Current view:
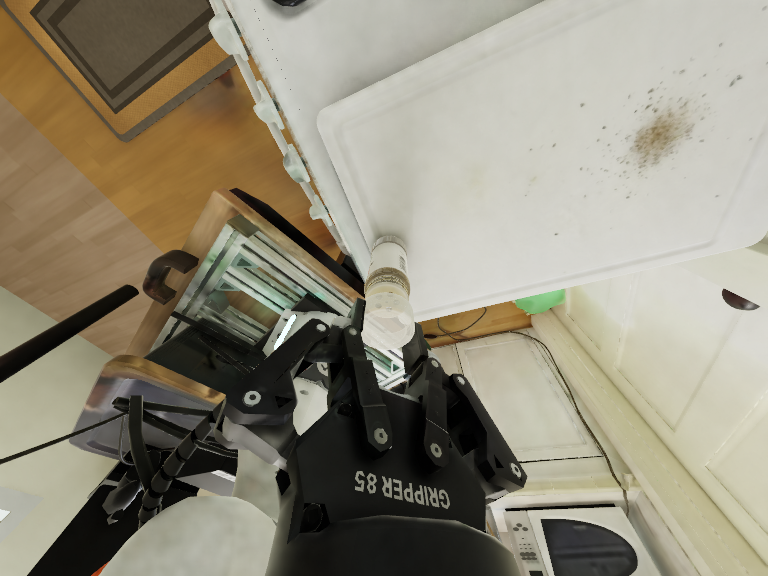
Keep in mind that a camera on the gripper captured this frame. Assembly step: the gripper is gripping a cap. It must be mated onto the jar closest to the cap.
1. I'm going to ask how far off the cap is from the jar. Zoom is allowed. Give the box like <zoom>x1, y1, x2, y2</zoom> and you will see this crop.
<zoom>320, 250, 430, 360</zoom>
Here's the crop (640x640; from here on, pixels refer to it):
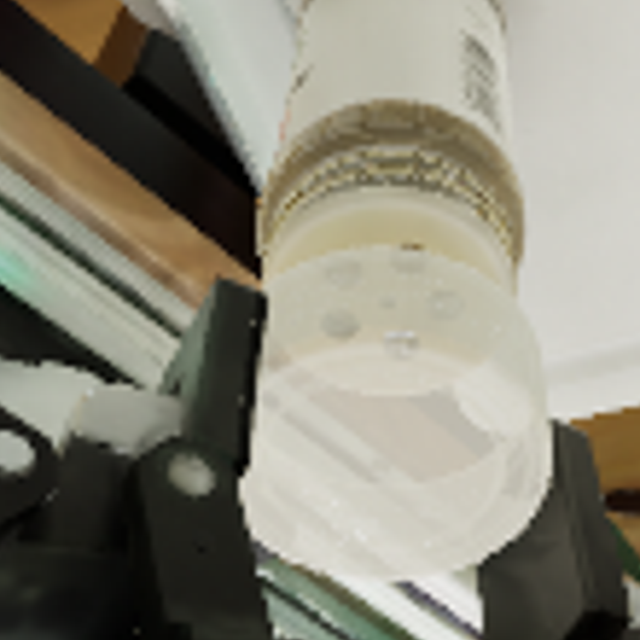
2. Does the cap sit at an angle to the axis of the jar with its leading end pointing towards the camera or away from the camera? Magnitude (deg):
Away, 1°
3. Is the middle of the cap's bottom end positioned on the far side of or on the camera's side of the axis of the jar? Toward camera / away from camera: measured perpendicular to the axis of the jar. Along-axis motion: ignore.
Camera's side
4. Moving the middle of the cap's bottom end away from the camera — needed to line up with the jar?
Yes
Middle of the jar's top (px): (388, 303)
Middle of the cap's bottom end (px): (383, 376)
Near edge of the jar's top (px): (392, 196)
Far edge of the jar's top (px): (383, 399)
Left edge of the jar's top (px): (259, 297)
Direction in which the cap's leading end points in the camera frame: [0.03, -0.56, 0.83]
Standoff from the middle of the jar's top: 23 mm
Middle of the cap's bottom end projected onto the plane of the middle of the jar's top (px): (388, 277)
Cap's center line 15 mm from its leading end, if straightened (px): (380, 453)
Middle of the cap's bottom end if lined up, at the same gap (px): (383, 403)
